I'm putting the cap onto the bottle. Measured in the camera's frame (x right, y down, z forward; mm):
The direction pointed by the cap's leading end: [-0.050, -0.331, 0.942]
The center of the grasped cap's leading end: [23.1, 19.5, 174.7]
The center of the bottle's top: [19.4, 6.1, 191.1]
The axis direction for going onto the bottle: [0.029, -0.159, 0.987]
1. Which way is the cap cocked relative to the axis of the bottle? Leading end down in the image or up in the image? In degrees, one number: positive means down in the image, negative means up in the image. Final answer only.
-10
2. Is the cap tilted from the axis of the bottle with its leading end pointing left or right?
left
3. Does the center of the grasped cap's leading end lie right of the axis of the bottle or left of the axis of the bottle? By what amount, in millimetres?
right, 4.3 mm
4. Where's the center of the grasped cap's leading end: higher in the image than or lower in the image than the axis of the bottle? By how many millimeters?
lower, 10.5 mm
